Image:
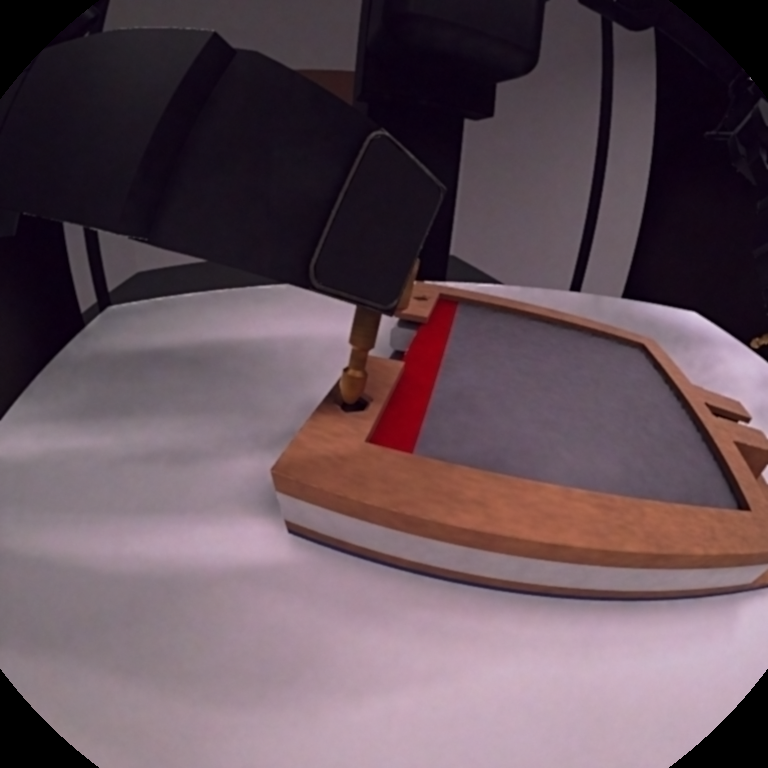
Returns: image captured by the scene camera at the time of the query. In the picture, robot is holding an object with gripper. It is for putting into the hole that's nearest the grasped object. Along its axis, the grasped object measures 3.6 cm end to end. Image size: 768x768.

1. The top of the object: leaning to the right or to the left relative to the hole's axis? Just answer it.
right
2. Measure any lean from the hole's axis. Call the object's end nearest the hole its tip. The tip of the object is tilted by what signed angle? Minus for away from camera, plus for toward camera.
+14°
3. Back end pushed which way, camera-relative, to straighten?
Toward the camera.
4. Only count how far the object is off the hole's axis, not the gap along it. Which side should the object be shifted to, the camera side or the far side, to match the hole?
The far side, 3.8 mm.
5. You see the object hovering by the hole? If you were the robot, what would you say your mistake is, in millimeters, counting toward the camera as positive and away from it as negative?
+3.8 mm
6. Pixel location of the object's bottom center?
(349, 402)
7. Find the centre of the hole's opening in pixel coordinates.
(353, 400)
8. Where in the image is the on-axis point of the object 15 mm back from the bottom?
(362, 341)
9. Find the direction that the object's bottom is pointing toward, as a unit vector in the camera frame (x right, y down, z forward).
[-0.23, 0.92, 0.32]
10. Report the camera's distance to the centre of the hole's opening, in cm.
8.3 cm
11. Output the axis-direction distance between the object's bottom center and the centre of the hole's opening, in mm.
2.4
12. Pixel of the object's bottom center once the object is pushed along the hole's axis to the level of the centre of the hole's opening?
(349, 410)
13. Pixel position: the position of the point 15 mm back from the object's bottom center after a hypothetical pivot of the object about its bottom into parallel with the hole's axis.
(349, 346)
